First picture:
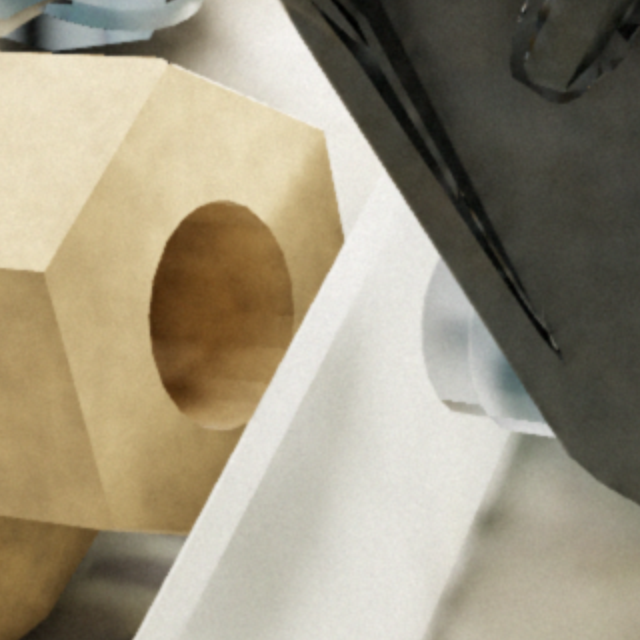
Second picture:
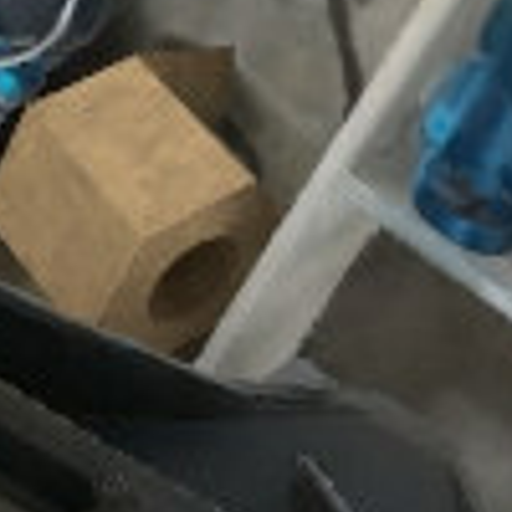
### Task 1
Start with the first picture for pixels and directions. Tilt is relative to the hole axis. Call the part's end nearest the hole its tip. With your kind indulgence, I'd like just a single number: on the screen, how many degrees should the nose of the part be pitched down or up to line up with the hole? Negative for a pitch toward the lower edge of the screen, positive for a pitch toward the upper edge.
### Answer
-2°
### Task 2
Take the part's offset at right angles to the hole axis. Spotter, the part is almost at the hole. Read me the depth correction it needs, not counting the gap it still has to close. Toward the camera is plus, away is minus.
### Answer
-2 mm
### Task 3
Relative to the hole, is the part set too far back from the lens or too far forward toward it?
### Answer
Too far forward toward the lens, 2 mm.
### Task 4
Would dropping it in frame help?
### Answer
Yes
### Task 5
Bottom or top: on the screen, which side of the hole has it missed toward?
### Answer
top
